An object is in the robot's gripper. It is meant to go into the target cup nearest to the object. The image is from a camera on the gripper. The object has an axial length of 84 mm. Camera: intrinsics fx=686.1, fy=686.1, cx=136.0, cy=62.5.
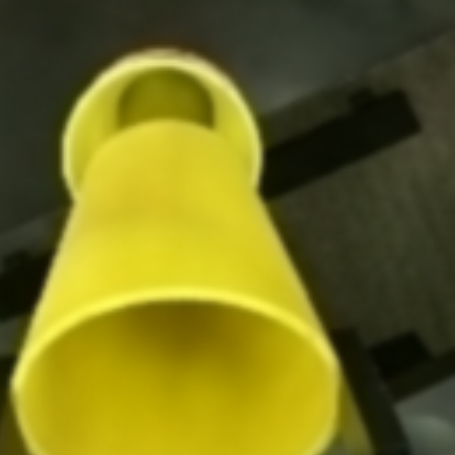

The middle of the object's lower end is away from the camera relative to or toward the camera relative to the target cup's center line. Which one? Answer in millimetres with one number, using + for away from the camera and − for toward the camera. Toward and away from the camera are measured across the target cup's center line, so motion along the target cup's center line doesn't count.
-0.6

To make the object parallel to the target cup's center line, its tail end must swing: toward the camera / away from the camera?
toward

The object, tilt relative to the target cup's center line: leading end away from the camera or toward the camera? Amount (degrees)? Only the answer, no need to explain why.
21 degrees toward

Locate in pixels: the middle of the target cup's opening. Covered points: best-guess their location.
[160, 158]

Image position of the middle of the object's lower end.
[165, 186]

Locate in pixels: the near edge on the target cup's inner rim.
[168, 65]

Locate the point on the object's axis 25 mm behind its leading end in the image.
[168, 237]

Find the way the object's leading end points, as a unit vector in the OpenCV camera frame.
[0.00, -0.47, 0.88]

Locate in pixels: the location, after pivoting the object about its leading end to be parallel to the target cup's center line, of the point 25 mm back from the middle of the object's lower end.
[163, 210]

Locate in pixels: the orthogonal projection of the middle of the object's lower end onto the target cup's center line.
[157, 187]

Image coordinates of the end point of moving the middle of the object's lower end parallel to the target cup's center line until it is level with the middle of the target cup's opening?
[167, 157]
